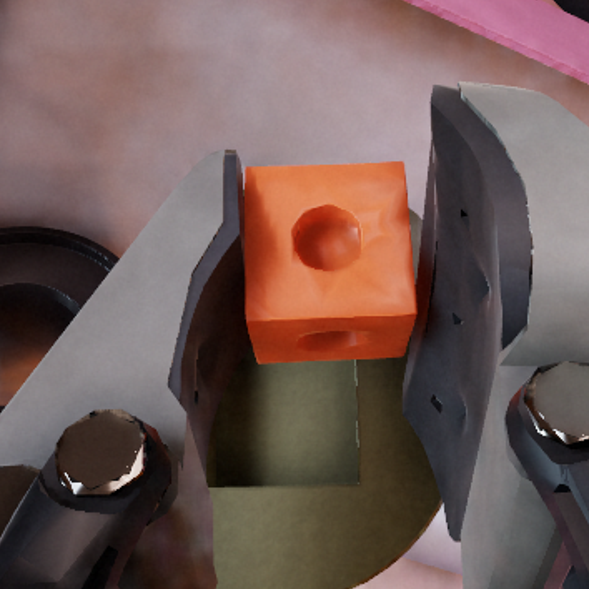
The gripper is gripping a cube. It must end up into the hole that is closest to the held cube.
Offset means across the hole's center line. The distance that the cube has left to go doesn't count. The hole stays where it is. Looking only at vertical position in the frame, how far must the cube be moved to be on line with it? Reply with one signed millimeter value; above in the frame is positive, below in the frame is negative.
-13 mm

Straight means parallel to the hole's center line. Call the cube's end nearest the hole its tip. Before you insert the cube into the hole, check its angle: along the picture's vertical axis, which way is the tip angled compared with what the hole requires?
Down

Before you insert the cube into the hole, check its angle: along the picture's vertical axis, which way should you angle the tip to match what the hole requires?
Up

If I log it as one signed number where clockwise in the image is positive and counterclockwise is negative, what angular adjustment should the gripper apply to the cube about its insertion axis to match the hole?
1.5°

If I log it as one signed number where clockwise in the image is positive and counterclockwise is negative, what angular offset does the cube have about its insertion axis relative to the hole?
-1.5°

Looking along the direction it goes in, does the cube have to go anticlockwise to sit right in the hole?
No

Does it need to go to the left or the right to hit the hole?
left

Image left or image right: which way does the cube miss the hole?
Image right
